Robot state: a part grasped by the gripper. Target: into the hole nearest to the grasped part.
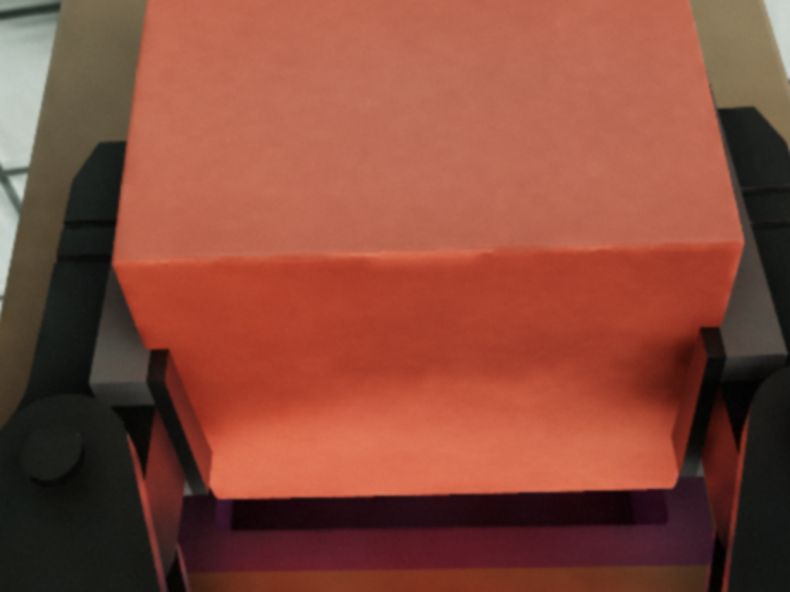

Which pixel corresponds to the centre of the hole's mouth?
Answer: (432,334)
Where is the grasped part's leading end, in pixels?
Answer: (433,306)
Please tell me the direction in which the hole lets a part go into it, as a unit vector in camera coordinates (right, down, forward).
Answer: [0.00, 0.64, 0.77]
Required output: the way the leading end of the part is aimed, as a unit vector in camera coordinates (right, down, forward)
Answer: [0.09, 0.64, 0.77]
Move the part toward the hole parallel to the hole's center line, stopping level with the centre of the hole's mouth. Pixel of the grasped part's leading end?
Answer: (431,330)
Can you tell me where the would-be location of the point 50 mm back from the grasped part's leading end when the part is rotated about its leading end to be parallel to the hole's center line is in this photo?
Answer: (457,22)
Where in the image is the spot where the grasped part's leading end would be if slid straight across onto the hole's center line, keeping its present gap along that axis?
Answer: (434,310)
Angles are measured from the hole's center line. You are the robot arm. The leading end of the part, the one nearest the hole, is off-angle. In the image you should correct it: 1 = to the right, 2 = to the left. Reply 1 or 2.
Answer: 2
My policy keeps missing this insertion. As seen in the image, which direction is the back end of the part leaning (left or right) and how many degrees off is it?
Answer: Left, 4.6 degrees
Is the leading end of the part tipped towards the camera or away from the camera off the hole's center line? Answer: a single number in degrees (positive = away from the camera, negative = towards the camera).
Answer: 0.7
